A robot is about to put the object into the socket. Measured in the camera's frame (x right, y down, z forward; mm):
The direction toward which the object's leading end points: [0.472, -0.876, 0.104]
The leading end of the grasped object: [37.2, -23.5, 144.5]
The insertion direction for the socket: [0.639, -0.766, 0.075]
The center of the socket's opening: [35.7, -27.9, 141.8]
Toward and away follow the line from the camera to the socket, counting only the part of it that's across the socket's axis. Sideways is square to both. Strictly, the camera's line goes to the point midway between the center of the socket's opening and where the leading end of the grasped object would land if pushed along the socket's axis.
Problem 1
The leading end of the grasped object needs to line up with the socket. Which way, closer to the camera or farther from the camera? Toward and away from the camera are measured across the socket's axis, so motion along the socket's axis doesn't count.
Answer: closer
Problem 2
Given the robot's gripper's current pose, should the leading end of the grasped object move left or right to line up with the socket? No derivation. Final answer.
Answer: left
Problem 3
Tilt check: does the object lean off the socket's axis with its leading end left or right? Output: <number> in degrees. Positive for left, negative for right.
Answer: 11.6
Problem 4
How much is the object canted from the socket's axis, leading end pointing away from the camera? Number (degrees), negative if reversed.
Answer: 0.8
